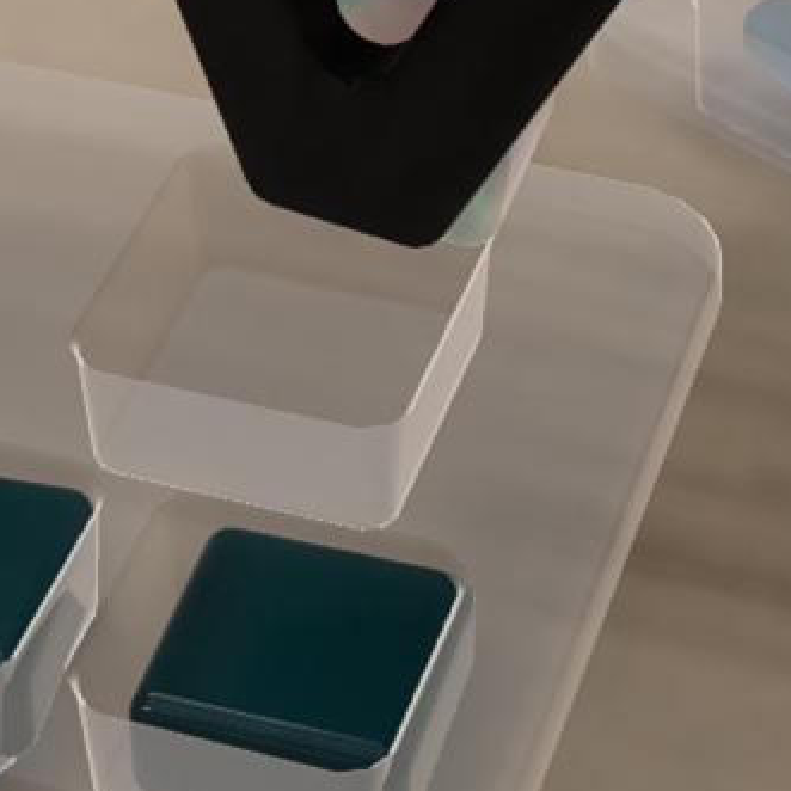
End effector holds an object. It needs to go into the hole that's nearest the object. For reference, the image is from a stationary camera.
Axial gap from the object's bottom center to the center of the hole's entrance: 14.8 mm
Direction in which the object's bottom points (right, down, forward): [-0.10, 0.82, 0.57]

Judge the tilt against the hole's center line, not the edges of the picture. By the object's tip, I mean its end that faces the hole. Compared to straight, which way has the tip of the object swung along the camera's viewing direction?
Toward the camera
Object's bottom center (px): [401, 157]

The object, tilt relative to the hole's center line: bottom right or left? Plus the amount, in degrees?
Left, 7°

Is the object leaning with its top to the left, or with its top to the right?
Top to the right
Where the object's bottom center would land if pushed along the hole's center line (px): [401, 308]

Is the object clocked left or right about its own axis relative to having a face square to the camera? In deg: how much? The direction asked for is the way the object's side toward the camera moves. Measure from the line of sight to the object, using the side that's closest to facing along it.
Left, 11°

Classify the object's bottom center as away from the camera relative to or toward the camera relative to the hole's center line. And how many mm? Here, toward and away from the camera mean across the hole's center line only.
Toward, 3.8 mm

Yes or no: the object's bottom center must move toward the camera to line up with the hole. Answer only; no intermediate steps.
No
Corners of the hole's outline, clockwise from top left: [194, 139], [507, 201], [395, 434], [58, 358]

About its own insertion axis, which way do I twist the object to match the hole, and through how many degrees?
Clockwise, through 2 degrees.

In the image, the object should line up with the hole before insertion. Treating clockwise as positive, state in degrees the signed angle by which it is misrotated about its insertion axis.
-2°
